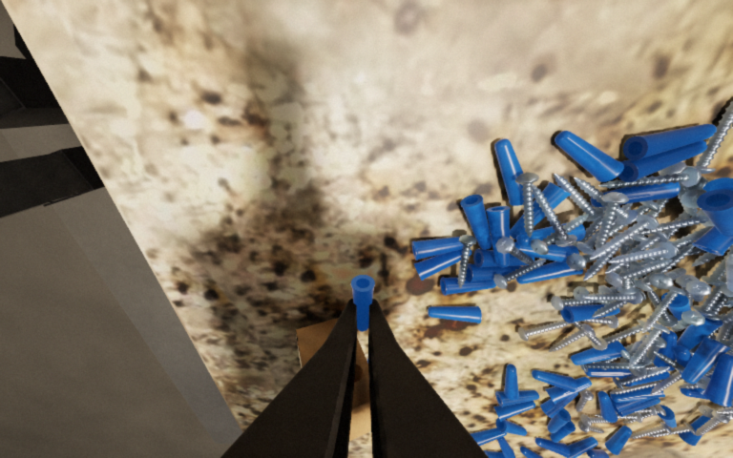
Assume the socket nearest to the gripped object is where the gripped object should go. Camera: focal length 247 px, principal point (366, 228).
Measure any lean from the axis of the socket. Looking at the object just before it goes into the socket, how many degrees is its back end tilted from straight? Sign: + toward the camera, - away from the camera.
+5°
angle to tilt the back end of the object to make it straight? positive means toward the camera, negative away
-5°
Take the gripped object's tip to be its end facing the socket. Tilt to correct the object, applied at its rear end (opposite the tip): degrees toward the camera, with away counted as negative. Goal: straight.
-5°
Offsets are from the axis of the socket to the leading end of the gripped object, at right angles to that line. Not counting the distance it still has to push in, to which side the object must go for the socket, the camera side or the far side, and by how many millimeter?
To the camera side, 6.8 mm.
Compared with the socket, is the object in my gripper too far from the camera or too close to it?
It's too far from the camera.
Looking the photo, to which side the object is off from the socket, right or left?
Right
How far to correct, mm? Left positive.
3.6 mm
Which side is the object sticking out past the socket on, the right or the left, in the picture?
right
